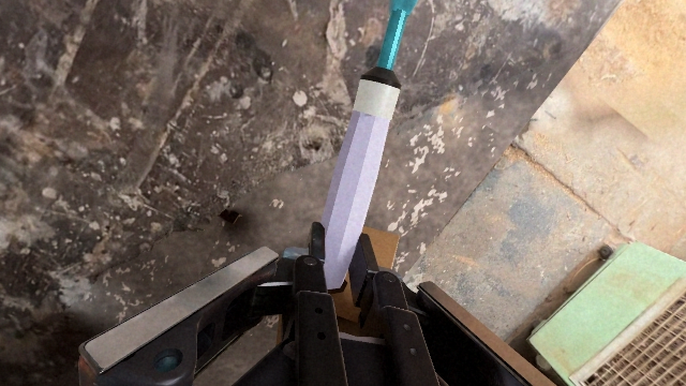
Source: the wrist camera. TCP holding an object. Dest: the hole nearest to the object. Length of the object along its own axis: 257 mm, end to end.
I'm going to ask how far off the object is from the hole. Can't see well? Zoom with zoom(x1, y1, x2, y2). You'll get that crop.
zoom(230, 156, 460, 386)
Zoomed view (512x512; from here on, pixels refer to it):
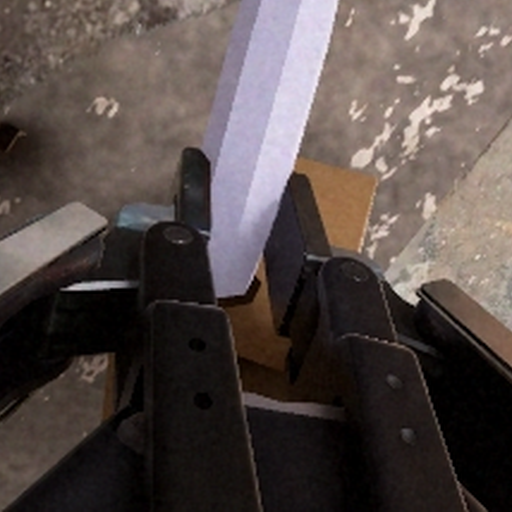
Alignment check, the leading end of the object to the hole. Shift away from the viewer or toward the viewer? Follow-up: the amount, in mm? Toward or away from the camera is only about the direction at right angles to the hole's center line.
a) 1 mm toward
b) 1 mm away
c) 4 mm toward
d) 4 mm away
d
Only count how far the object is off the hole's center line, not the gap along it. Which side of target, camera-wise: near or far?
Near.
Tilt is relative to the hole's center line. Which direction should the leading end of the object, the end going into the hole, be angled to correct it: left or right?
right
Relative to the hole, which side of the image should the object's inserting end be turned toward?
Right
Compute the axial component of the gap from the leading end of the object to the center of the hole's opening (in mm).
5
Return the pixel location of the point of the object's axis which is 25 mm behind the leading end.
(238, 191)
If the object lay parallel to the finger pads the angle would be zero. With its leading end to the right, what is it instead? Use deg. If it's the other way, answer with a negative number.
2
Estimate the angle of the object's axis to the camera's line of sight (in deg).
56
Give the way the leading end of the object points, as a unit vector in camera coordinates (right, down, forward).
[-0.24, 0.92, 0.29]
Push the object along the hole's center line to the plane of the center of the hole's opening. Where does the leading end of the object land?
(214, 287)
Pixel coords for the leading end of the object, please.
(216, 273)
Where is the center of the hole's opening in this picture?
(217, 280)
